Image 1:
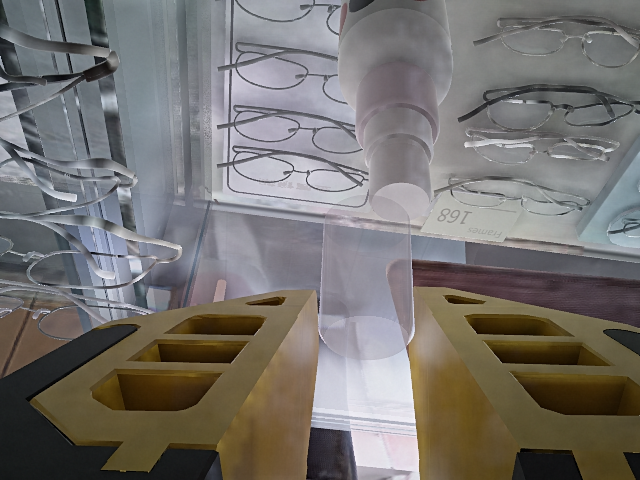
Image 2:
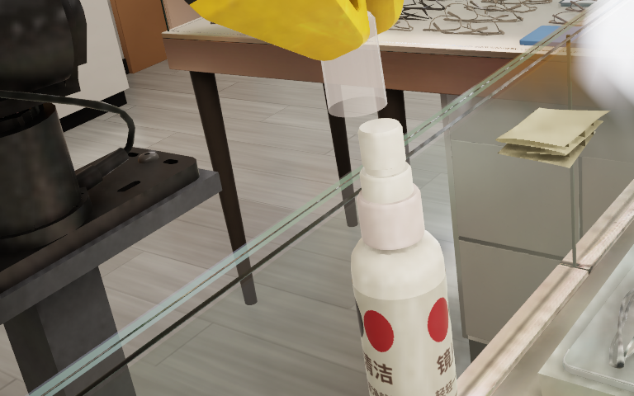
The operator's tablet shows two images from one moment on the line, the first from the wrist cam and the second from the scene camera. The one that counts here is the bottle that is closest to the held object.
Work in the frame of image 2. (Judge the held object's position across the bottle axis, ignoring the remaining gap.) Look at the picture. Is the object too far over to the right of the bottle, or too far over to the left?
left

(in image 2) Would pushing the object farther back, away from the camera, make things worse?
No
